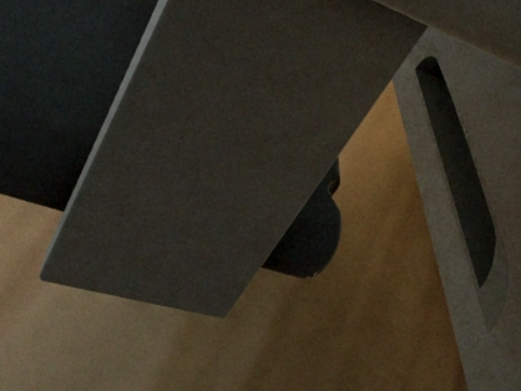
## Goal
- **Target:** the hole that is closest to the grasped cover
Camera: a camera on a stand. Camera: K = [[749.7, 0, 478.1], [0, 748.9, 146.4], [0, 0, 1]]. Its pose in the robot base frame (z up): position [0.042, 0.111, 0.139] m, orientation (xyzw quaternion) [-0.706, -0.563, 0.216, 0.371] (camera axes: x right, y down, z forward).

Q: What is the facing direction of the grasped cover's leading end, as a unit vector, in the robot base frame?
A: [0.06, 0.86, -0.50]
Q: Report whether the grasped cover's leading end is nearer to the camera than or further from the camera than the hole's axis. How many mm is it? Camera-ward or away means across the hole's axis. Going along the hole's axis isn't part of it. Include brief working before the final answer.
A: Leading end at [332, 143], hole at [452, 145]
Gap along the axis ≈ 21.7 mm
Pushed straight in, it lands at [432, 176]
Its miss has a component of 7.9 px further from the camera
Scale that way ≈ 2.3 px/mm
Offset = 7.9 / 2.3 = 3.4 mm
Final answer: further, 3.4 mm
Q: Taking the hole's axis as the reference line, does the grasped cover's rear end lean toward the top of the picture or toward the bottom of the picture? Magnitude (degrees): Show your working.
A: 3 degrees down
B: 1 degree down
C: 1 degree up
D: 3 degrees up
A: Leading end at [332, 143]
50 mm back along its center line: [38, 27]
If it were straight, that would be at [32, 42]
The difference has a component of 15.8 px toward the top of the picture
At about 6.62 px/mm, that's 15.8 / 6.62 = 2.4 mm
Its rear end leans asin(2.4 / 50) = 3° that way, so its leading end points toward the bottom of the picture
Final answer: D
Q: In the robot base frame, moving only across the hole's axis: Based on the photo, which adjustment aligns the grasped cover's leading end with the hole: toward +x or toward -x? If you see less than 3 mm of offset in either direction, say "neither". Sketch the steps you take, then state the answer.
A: Move toward the bottom of the picture ≈ -7.1 mm, along [0.53, -0.41, -0.74]
Move further from the camera ≈ -3.4 mm, along [-0.84, -0.19, -0.50]
x: -7.1 × 0.53 + -3.4 × -0.84 = -0.9 mm
Final answer: neither
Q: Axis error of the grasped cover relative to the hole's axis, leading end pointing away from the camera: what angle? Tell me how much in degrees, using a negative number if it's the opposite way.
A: 2
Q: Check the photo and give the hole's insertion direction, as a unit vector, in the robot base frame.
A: [0.06, 0.89, -0.45]
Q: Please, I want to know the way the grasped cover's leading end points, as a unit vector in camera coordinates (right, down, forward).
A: [0.79, 0.35, 0.51]
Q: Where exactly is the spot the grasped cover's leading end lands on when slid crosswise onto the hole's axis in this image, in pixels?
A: [351, 108]
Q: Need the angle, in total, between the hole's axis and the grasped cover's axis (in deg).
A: 3 degrees
